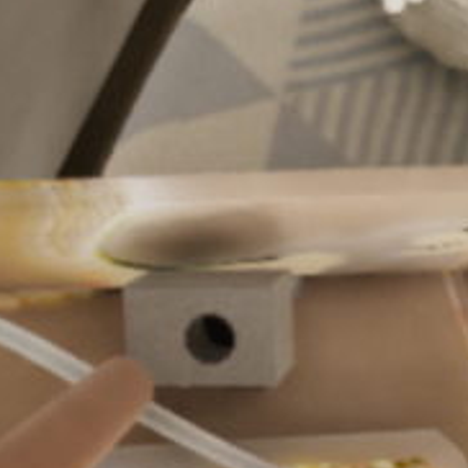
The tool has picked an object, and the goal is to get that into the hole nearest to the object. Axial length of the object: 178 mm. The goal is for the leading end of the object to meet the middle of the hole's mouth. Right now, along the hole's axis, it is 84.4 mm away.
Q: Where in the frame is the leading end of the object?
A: (122, 387)
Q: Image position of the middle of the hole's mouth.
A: (209, 339)
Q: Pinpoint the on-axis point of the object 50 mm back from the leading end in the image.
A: (44, 458)
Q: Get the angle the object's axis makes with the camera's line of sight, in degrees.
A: 14 degrees
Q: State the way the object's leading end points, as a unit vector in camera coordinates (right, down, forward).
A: [0.18, 0.00, 0.98]
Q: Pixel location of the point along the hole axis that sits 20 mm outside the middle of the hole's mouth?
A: (187, 358)
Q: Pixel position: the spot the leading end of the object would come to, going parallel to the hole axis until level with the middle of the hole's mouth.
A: (235, 297)
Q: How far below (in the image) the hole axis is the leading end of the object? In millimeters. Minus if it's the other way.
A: -9
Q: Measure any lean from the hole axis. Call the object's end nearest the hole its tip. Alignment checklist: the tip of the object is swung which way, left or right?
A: left
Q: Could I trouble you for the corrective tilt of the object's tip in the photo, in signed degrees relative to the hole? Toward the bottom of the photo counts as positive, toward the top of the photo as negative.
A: -4°
